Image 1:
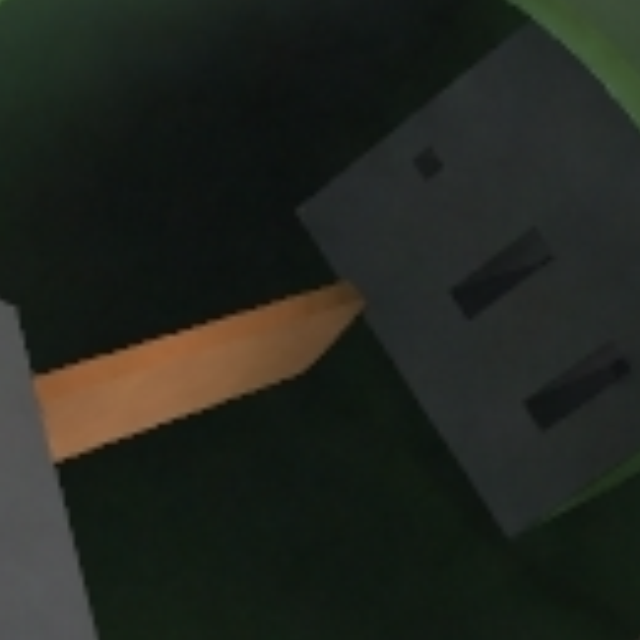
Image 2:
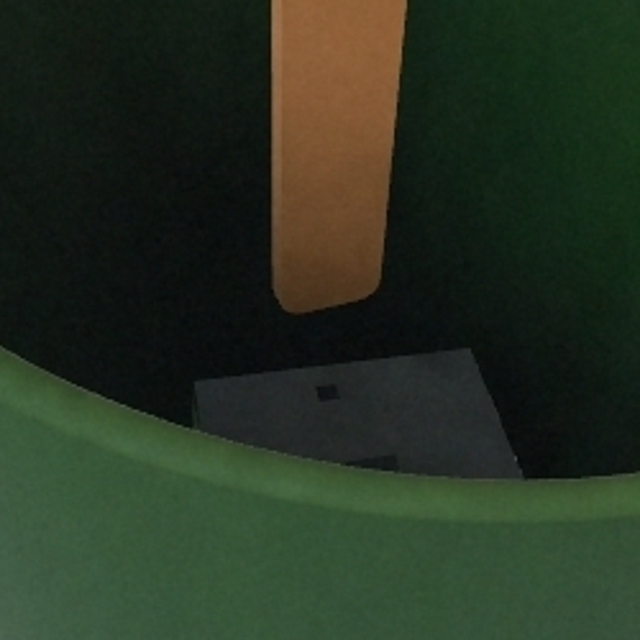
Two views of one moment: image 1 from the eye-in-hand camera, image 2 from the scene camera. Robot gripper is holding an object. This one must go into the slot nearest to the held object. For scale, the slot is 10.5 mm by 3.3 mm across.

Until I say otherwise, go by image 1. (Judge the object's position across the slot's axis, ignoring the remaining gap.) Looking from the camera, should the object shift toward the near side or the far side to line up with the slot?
Near side
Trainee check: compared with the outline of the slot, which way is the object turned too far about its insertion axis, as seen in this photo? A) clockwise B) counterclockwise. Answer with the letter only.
B
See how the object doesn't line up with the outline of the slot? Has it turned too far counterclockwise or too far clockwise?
counterclockwise
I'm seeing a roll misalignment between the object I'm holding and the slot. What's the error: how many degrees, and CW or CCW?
9.8° CCW
